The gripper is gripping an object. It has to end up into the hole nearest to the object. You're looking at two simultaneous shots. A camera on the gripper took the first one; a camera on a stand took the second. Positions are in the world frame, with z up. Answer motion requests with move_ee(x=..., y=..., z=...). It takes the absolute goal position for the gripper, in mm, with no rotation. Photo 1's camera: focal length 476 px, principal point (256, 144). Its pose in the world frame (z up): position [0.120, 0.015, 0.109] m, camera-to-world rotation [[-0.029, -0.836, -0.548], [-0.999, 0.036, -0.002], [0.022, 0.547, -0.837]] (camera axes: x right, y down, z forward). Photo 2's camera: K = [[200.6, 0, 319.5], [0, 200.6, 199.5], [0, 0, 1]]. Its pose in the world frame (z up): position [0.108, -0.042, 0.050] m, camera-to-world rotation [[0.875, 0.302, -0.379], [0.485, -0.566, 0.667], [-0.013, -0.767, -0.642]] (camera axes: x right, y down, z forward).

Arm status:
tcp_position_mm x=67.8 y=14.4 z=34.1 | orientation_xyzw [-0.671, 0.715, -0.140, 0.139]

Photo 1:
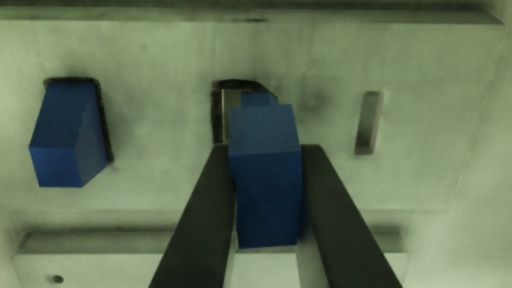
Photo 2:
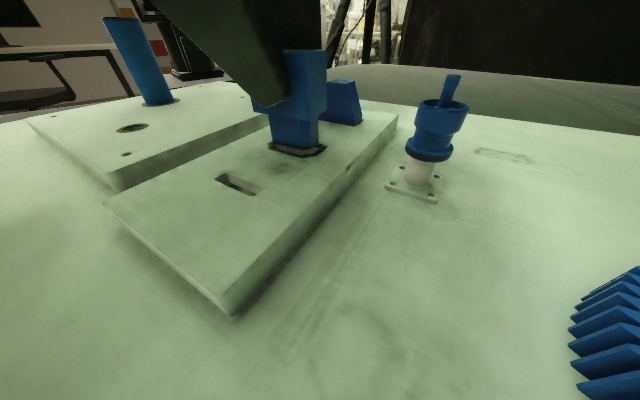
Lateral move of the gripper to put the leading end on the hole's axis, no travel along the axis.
move_ee(x=65.3, y=18.3, z=34.1)
